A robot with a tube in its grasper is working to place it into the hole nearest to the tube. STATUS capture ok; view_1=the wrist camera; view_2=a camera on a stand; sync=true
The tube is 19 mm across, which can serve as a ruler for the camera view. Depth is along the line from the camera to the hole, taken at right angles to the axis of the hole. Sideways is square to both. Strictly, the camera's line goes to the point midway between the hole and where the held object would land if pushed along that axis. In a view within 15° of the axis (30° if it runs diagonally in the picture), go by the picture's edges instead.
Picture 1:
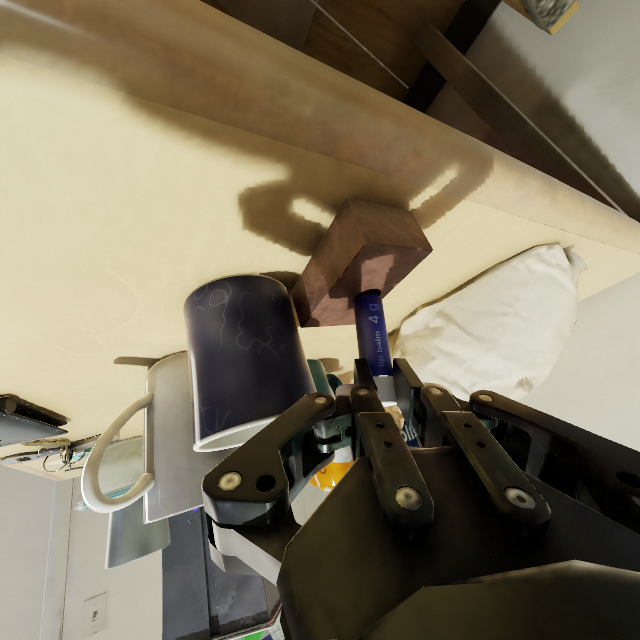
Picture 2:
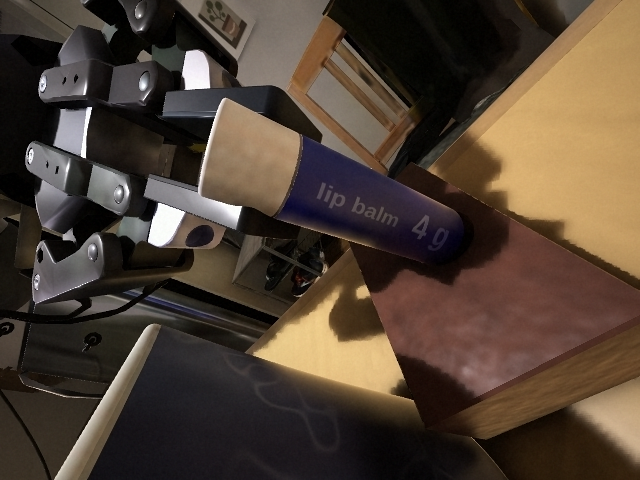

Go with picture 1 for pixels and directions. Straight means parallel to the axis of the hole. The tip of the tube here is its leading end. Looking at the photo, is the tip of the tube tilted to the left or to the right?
To the right.
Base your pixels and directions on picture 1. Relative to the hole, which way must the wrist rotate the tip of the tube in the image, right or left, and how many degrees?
Left, 13.3 degrees
